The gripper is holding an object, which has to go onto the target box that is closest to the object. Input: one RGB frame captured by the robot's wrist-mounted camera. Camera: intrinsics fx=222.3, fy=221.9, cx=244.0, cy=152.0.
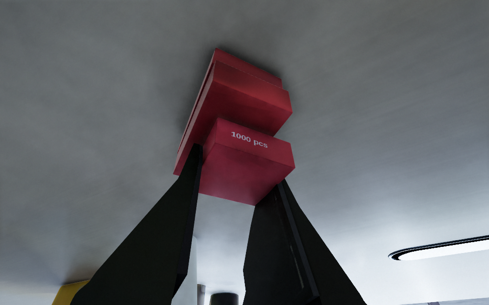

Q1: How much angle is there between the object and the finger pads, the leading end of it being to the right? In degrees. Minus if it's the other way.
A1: 1
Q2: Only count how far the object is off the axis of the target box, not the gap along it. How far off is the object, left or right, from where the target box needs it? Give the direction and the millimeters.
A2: 8 mm right
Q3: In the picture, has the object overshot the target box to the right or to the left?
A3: It has overshot to the right.
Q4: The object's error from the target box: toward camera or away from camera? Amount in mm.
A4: Away from camera, 4 mm.
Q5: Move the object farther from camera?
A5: No
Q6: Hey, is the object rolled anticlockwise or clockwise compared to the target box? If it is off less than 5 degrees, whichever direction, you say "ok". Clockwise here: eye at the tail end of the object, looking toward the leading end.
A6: ok
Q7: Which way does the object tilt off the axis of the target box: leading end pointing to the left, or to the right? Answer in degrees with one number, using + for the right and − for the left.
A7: 0
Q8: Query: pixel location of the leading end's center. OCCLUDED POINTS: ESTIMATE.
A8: (238, 155)
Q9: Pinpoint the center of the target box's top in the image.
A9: (224, 148)
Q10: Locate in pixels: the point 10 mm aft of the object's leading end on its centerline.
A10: (238, 169)
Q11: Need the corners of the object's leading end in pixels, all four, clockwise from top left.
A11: (218, 116), (290, 142), (253, 183), (192, 166)
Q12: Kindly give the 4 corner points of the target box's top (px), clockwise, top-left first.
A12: (212, 78), (293, 112), (231, 189), (172, 174)
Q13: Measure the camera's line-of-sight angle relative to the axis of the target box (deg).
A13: 47
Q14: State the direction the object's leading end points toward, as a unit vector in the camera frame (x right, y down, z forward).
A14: [-0.01, -0.74, 0.67]
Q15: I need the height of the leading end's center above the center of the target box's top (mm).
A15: 2
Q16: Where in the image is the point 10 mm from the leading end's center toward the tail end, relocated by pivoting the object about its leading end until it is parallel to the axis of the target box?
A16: (238, 169)
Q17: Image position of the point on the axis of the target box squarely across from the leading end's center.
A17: (224, 150)
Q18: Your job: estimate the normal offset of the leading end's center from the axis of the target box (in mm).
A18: 9
